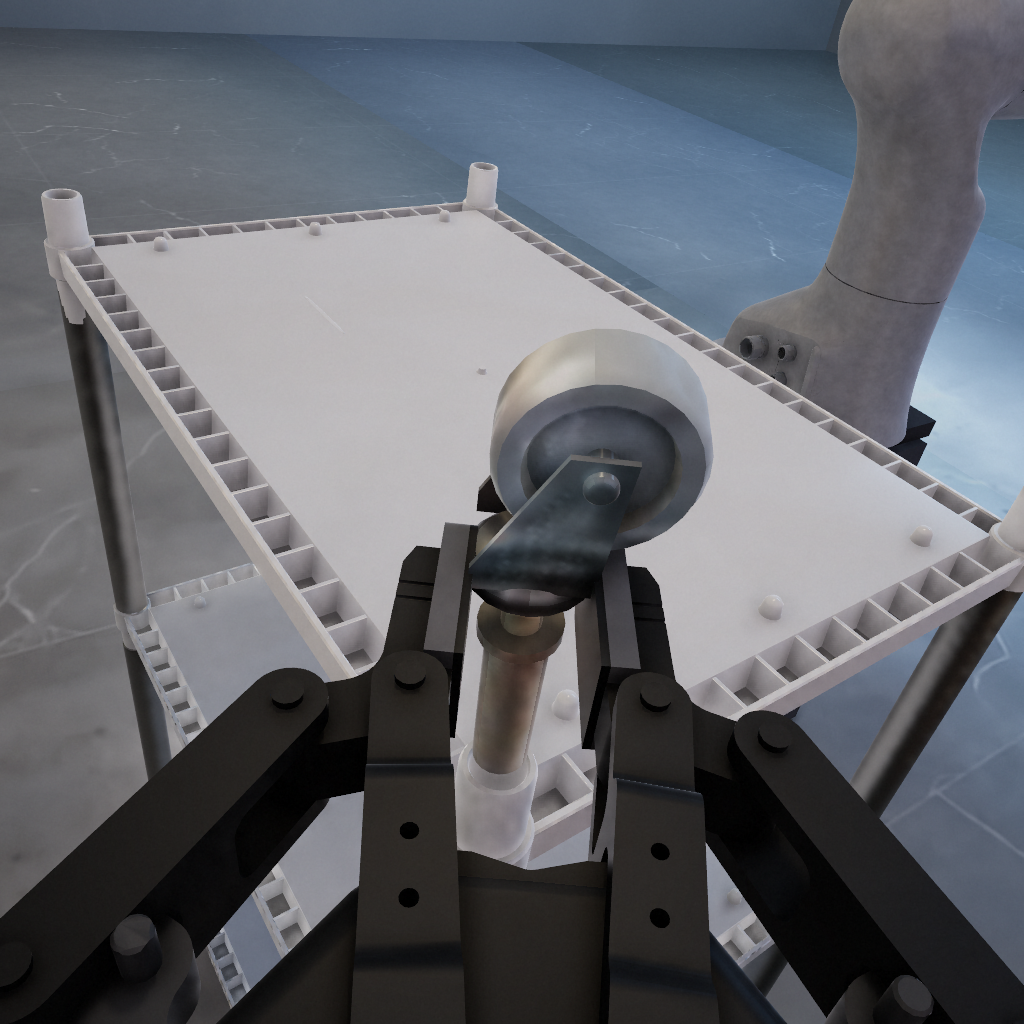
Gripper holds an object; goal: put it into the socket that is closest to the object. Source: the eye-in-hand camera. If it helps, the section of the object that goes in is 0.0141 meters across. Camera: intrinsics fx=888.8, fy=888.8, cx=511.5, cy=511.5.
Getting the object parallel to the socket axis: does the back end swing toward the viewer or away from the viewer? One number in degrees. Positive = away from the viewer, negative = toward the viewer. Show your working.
If it were straight, the object would be seen about 38° from end-on
It's seen about 32° from end-on
Its back end leans 38 - 32 = 6° toward the viewer, so its bottom points away from the viewer
Answer: 6
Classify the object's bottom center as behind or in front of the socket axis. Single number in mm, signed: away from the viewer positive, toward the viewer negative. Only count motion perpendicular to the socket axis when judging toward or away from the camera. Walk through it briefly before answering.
Bottom at (499, 756), socket at (498, 763)
Gap along the axis ≈ 2.2 mm
Pushed straight in, it lands at (498, 761)
Its miss has a component of 1.2 px away from the viewer
Scale that way ≈ 3.28 px/mm
Offset = 1.2 / 3.28 = 0.4 mm
Answer: 0.4
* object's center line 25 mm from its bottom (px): (512, 697)
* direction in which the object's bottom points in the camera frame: [-0.13, 0.73, 0.67]
